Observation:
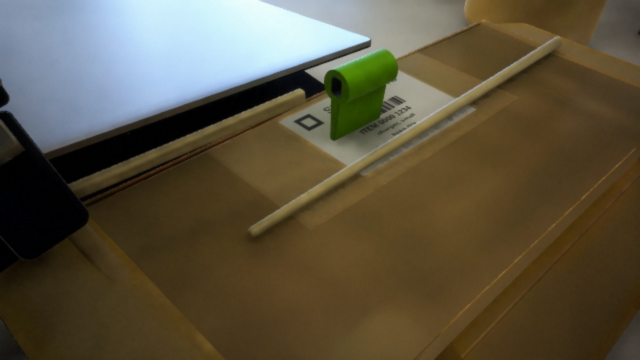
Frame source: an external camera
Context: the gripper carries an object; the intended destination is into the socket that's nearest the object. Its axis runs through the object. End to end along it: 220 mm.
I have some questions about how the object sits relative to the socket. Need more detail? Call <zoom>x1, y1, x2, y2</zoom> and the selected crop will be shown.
<zoom>220, 0, 390, 170</zoom>
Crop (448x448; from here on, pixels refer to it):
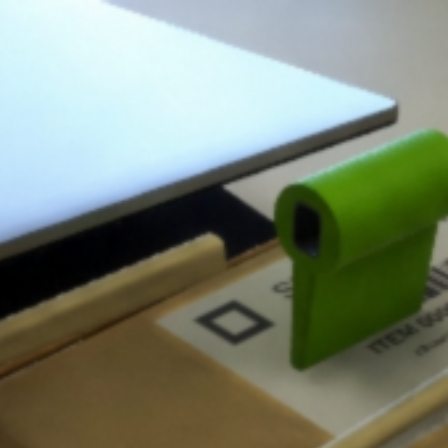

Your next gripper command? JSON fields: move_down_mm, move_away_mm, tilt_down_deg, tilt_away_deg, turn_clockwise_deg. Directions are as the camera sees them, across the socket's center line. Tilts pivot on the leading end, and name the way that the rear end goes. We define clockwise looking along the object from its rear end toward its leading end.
{"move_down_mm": 2.0, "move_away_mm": 4.2, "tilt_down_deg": 1, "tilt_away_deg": -10, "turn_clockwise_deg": 0}
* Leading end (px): [218, 252]
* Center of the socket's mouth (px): [306, 229]
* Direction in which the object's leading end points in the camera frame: [0.82, -0.40, 0.41]
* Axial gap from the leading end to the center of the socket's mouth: 19 mm
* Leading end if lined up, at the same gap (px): [207, 273]
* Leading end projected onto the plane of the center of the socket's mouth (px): [318, 208]
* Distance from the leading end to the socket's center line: 5 mm
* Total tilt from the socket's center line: 10 deg
